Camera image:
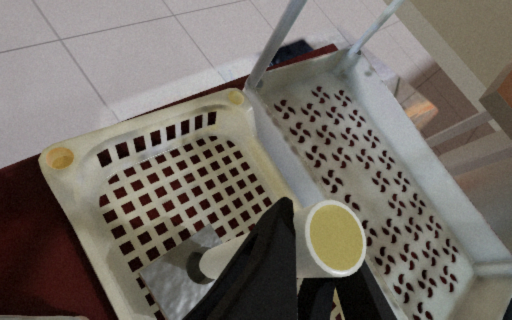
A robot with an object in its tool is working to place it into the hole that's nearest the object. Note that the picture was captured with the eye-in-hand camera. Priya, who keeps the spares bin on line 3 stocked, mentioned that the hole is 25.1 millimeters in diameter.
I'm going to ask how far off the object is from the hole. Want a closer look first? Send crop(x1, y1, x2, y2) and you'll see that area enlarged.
crop(150, 220, 250, 320)
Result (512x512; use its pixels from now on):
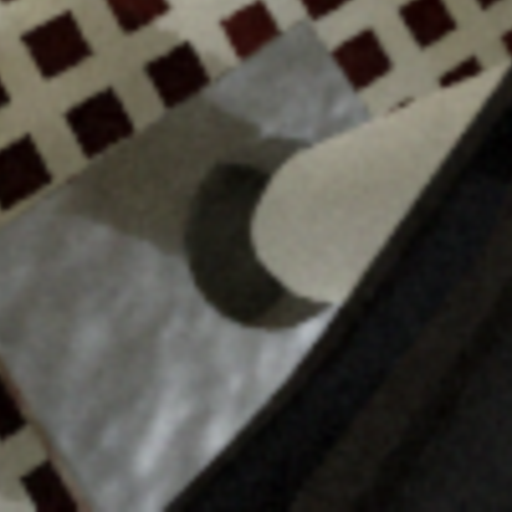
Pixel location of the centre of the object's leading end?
(305, 226)
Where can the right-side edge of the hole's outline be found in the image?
(365, 232)
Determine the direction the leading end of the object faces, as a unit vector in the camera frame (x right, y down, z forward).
[-0.38, 0.38, 0.84]
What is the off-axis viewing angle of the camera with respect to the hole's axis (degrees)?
12
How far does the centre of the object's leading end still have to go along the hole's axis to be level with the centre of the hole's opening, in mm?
Unclear when looking along the axis: roughly 0 to 13 mm. A side view would help.
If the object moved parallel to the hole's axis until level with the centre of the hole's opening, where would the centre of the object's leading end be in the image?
(300, 227)
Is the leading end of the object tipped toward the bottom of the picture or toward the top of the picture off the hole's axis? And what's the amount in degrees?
0°
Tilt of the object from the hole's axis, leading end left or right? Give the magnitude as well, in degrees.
0°
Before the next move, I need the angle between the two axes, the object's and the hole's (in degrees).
0
